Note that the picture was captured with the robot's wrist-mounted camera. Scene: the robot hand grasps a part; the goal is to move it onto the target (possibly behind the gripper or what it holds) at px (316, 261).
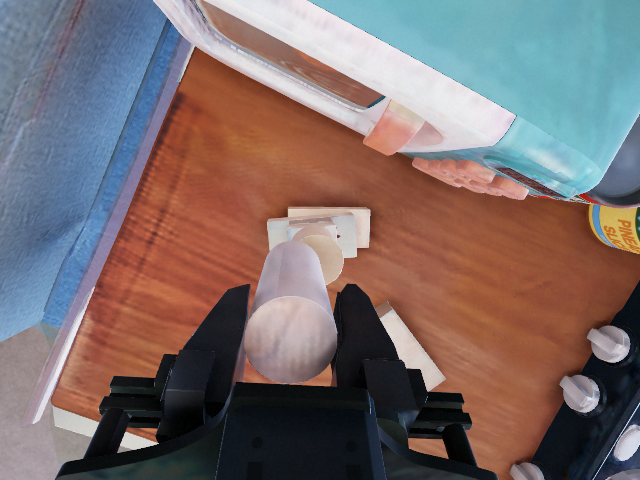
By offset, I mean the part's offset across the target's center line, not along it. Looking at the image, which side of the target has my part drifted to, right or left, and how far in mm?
Left, 13.6 mm
